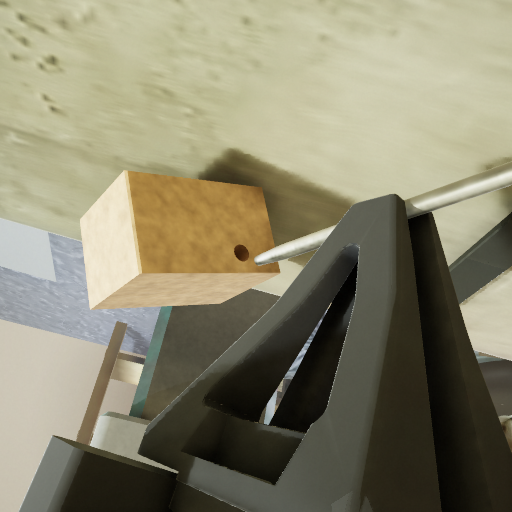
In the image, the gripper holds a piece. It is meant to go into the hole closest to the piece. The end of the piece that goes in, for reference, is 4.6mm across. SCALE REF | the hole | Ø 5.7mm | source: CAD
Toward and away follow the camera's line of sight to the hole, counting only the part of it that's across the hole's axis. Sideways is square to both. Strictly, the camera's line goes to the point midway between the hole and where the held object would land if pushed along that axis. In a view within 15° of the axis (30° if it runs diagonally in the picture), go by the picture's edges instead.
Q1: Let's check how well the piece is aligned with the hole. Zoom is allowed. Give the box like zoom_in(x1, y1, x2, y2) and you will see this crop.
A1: zoom_in(220, 160, 360, 300)
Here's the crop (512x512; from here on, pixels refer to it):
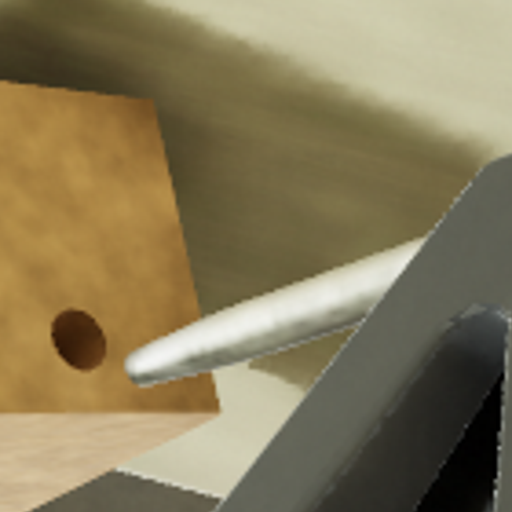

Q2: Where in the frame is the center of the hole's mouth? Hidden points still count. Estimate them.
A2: x=79, y=340

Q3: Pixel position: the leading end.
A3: x=139, y=368

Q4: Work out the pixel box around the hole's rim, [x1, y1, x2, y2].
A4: [51, 308, 106, 371]

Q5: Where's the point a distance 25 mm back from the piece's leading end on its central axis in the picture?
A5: x=345, y=296

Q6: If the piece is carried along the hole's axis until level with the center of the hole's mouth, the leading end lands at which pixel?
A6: x=126, y=375

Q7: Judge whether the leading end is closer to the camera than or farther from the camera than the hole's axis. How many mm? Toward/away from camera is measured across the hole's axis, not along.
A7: farther, 2.8 mm

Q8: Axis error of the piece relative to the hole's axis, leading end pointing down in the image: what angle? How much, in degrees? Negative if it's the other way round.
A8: -7

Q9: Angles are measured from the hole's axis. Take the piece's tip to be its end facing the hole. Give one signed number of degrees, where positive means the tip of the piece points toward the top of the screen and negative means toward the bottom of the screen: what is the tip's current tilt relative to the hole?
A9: 7

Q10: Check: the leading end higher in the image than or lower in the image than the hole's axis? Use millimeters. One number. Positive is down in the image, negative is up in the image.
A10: 4.7

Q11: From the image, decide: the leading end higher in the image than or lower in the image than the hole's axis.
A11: lower
